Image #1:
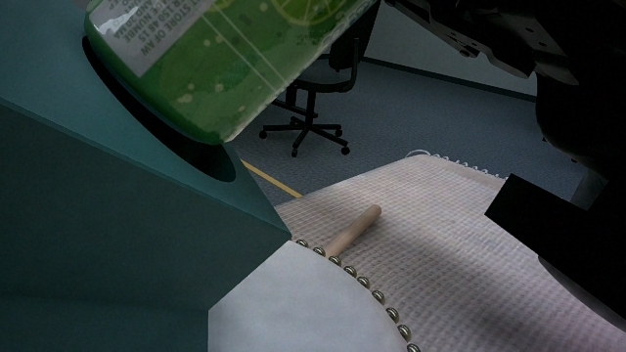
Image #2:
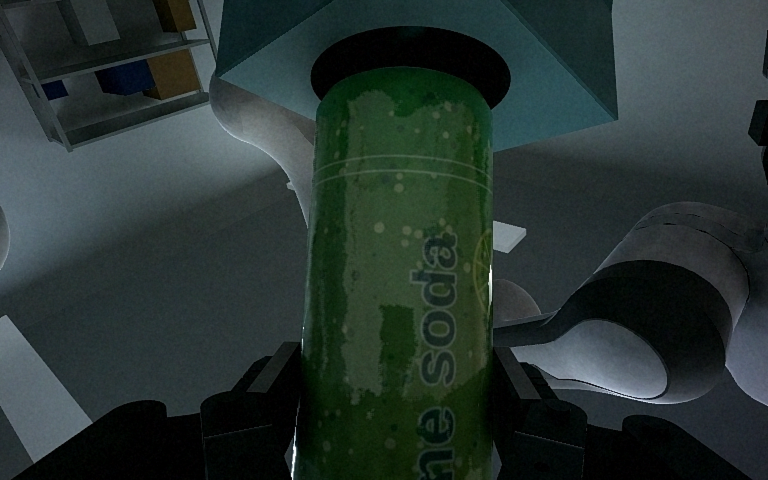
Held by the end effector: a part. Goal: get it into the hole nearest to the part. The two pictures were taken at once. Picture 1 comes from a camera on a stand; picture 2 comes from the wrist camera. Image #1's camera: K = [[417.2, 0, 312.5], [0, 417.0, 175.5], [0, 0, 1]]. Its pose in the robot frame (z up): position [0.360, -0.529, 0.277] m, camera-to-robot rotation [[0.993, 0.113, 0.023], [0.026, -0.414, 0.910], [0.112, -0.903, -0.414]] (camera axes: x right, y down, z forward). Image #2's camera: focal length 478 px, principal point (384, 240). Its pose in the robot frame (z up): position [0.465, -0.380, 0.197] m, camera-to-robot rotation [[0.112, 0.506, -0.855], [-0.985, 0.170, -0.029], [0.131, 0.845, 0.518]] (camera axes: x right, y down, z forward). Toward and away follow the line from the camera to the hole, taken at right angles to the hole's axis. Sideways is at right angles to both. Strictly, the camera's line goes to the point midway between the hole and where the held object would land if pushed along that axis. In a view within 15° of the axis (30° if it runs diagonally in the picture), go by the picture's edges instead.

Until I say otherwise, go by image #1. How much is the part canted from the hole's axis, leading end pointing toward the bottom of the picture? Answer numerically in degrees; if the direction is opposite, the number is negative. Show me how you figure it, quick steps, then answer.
Leading end at (153, 90)
30 mm back along its center line: (220, 23)
If it were straight, that would be at (222, 24)
The difference has a component of 2.1 px toward the top of the picture
At about 3.49 px/mm, that's 2.1 / 3.49 = 0.6 mm
Its back end leans asin(0.6 / 30) = 1° that way, so its leading end points toward the bottom of the picture
So: 1
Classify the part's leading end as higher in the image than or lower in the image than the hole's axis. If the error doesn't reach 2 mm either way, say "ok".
Higher
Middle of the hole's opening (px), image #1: (168, 110)
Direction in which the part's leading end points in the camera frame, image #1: [-0.73, 0.68, 0.10]
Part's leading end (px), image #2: (404, 103)
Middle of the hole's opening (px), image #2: (409, 88)
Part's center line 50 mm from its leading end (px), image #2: (399, 255)
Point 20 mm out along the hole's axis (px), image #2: (407, 149)
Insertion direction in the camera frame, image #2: [0.04, -0.98, 0.20]
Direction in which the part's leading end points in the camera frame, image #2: [0.04, -0.98, 0.18]
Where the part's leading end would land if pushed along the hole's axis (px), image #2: (404, 100)
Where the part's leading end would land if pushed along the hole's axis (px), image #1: (151, 92)
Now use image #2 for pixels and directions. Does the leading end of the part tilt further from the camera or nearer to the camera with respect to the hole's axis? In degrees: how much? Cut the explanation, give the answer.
Nearer, 1°
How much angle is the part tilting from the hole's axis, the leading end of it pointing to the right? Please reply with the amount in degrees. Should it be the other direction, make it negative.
0
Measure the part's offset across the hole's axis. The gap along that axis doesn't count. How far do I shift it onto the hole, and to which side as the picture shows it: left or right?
1.4 mm to the right
